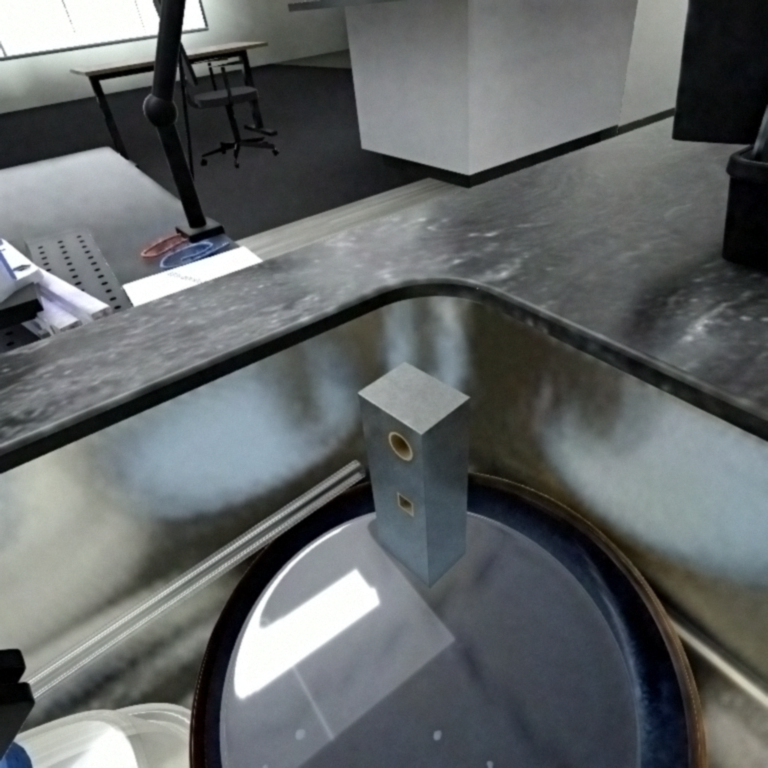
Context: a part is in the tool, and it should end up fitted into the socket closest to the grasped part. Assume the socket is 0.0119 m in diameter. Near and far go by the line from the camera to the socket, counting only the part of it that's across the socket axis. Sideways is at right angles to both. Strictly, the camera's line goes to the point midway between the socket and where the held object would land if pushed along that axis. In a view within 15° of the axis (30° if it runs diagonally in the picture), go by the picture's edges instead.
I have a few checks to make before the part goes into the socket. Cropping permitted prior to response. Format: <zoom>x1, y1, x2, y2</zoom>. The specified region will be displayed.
<zoom>310, 390, 440, 520</zoom>
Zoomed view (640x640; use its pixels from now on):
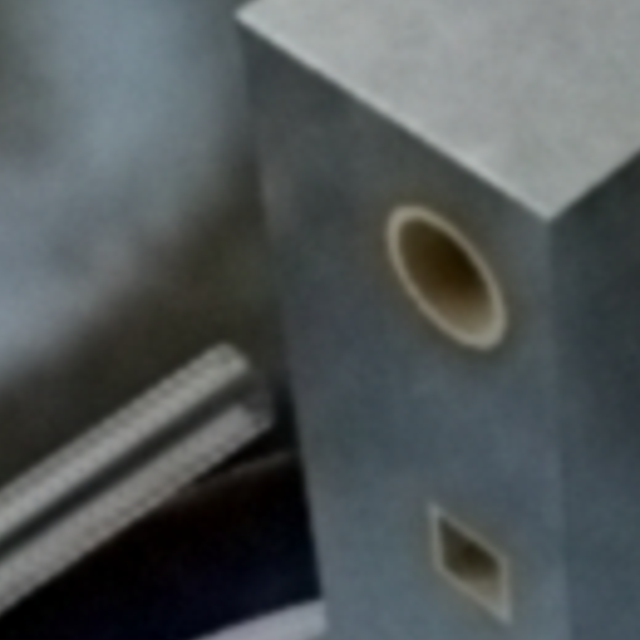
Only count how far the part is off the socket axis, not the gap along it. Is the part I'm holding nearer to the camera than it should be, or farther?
It's farther than it should be.
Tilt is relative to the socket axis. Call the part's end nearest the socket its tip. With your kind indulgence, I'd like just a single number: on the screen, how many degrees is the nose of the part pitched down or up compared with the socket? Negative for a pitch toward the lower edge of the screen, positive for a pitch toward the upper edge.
-2°
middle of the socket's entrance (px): (445, 277)
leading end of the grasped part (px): (244, 385)
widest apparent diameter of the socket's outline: 140 px
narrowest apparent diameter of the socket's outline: 64 px
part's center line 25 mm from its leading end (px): (6, 546)
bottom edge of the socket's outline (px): (487, 333)
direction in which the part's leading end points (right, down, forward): [0.73, -0.43, 0.53]
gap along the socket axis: 18 mm
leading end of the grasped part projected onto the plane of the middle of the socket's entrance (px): (396, 271)
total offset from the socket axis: 7 mm
